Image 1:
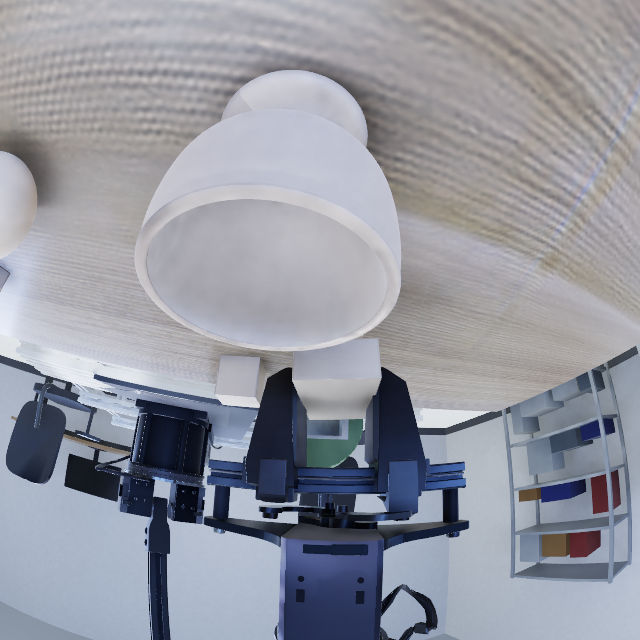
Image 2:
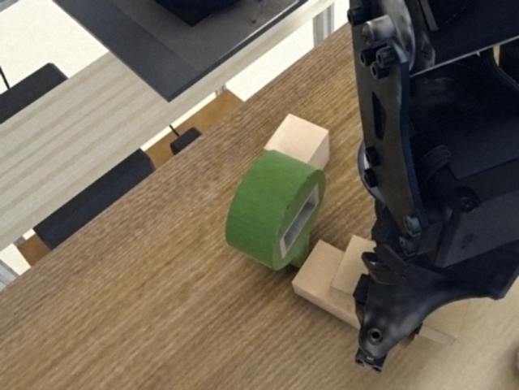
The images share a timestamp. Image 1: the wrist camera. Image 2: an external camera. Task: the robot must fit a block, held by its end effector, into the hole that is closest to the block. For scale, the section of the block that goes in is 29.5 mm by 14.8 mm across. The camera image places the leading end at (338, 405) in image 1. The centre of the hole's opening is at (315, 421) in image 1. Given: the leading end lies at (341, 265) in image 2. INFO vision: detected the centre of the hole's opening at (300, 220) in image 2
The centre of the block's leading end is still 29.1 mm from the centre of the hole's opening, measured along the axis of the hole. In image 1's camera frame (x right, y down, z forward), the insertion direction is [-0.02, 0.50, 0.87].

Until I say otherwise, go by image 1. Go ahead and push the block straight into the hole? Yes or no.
No. Tilt the block's back end 5 degrees right, pivoting on its leading end. Move the block 11.2 mm left and 2.2 mm down in the image. Then push it straight in.
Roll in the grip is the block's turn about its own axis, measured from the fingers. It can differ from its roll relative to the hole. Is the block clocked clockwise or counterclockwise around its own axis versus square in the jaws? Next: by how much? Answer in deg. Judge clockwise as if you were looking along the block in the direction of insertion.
Counterclockwise, 1 degree
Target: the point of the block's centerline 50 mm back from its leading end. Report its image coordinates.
(336, 369)
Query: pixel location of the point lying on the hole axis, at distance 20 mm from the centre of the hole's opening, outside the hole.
(315, 413)
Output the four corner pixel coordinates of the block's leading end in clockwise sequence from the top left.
(309, 392), (366, 390), (368, 418), (308, 420)
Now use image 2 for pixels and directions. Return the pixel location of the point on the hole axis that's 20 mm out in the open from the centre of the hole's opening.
(335, 237)
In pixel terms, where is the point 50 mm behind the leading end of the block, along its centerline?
(442, 305)
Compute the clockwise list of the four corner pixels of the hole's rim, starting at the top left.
(314, 189), (315, 205), (286, 252), (283, 237)
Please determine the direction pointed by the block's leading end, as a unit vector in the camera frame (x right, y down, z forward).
[-0.89, -0.33, 0.32]
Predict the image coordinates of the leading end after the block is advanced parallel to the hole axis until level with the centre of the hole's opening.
(289, 240)
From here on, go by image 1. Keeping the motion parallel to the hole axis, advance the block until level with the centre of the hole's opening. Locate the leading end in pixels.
(334, 417)
